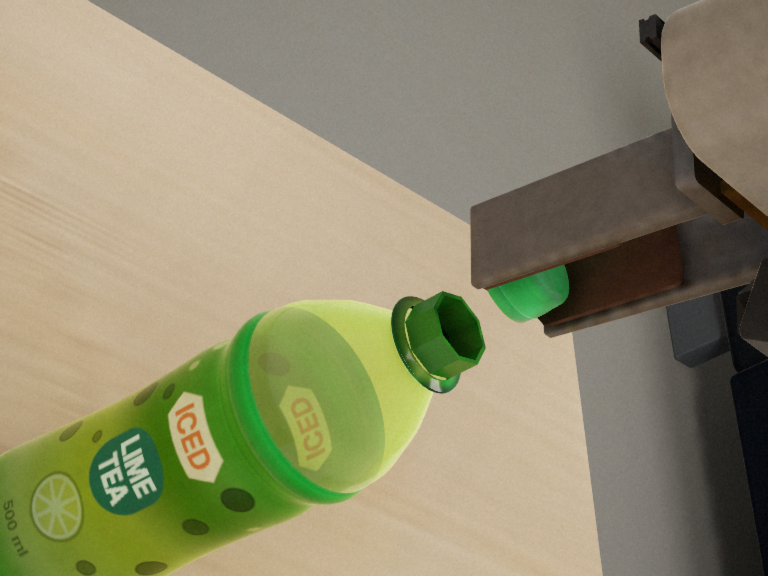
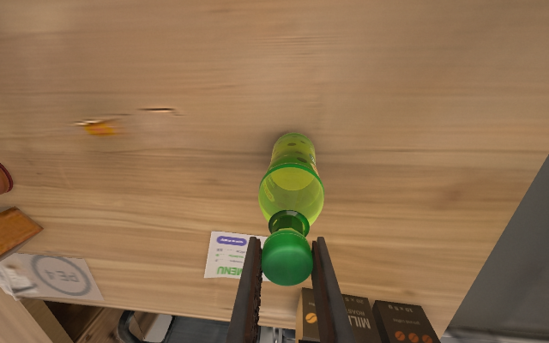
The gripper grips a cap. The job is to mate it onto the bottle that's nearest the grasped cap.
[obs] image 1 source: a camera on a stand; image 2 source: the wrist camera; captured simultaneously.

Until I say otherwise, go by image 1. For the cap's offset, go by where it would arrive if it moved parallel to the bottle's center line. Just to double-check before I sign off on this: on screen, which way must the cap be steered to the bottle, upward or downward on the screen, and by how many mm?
Downward, 7 mm
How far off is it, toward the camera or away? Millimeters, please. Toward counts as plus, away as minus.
-5 mm
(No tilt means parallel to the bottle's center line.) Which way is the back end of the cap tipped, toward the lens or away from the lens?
Away from the lens
